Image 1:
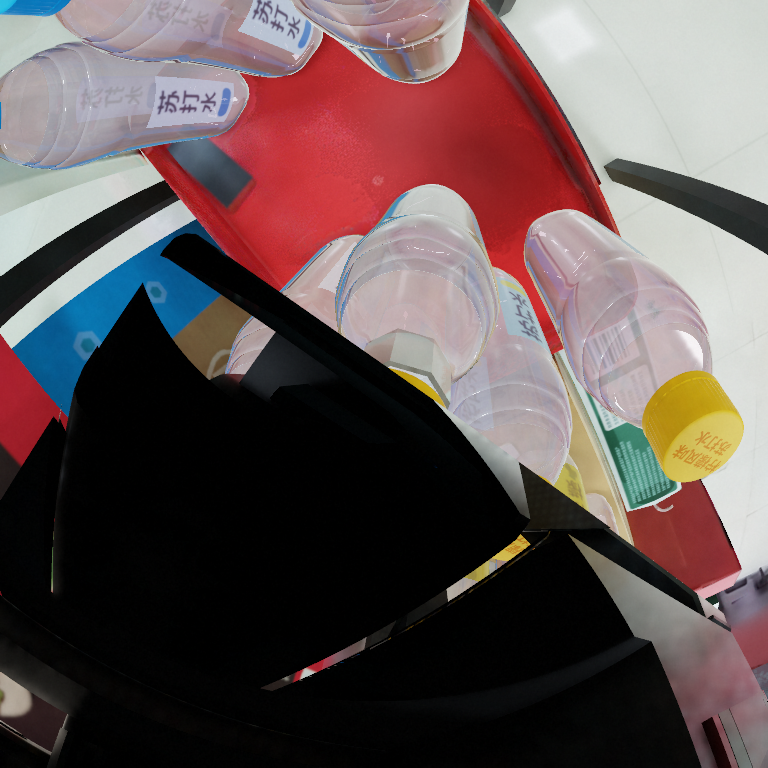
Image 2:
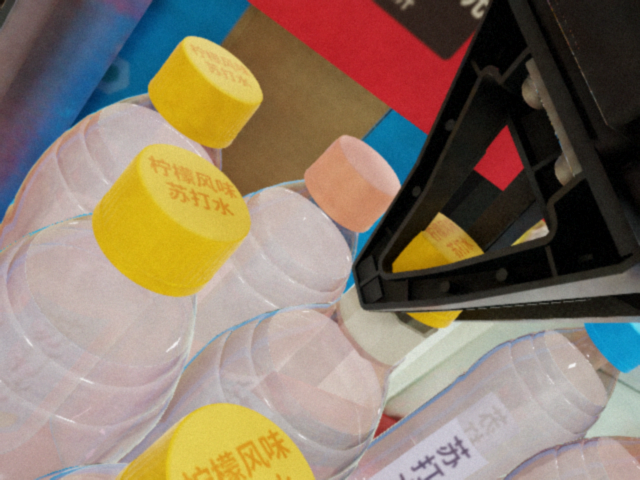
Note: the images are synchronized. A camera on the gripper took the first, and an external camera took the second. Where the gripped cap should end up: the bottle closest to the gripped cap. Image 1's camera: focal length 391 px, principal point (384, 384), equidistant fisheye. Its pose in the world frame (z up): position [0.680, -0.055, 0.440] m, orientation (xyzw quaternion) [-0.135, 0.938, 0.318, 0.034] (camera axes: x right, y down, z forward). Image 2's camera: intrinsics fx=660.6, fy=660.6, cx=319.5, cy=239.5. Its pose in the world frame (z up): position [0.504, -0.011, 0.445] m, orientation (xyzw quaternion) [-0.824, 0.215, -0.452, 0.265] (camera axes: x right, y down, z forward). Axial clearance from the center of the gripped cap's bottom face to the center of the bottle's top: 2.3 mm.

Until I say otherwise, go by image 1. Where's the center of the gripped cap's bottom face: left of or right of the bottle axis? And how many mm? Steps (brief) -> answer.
Leading end at (384, 416), bottle at (397, 405)
Gap along the axis ≈ 2.3 mm
Pushed straight on, it lands at (386, 410)
Its miss has a component of 10.2 px left
Scale that way ≈ 4.03 px/mm
Offset = 10.2 / 4.03 = 2.5 mm
Final answer: 2.5 mm left
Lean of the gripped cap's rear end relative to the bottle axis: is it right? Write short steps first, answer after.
Leading end at (384, 416)
10 mm back along its center line: (376, 447)
If it were straight, that would be at (378, 444)
The difference has a component of 1.4 px left
At about 4.4 px/mm, that's 1.4 / 4.4 = 0.3 mm
Its rear end leans asin(0.3 / 10) = 2° that way, so its leading end points right
Final answer: No
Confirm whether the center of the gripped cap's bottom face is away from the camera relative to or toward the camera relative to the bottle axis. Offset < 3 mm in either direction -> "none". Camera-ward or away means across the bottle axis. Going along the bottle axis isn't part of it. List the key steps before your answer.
Image 1: leading end at (384, 416), bottle at (397, 405)
Image 2: leading end at (408, 286), bottle at (405, 300)
Let g be the gap along the axis, d the offset away from image 1's camera, and s the offset to the right in image 1
s ≈ -2.5 mm
In image 1 it looks 3.3 mm out along the axis: 0.64 g + 0.77 d + 0.02 s = 3.3
In image 2 it looks 3.2 mm out along the axis: 0.91 g + 0.01 d - 0.42 s = 3.2
Solving: g = 2.3 mm, d = 2.4 mm
Final answer: none
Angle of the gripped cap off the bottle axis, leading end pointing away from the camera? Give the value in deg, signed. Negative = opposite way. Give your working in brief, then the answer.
If it were straight, the gripped cap would be seen about 42° from end-on
It's seen about 48° from end-on
Its rear end leans 48 - 42 = 6° away from the camera, so its leading end points toward the camera
Final answer: -6
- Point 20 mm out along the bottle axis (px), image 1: (385, 465)
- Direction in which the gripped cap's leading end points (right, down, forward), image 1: [0.20, -0.66, 0.73]
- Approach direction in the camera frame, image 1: [0.15, -0.59, 0.80]
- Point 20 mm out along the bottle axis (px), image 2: (457, 255)
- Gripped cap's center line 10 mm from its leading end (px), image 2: (431, 261)
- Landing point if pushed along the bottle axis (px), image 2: (402, 291)
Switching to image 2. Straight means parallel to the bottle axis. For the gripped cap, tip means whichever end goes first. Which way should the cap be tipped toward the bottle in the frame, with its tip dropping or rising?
rising
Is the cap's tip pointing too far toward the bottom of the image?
Yes
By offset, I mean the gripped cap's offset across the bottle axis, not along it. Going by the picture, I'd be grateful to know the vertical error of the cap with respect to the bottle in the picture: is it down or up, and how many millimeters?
Up, 2.4 mm
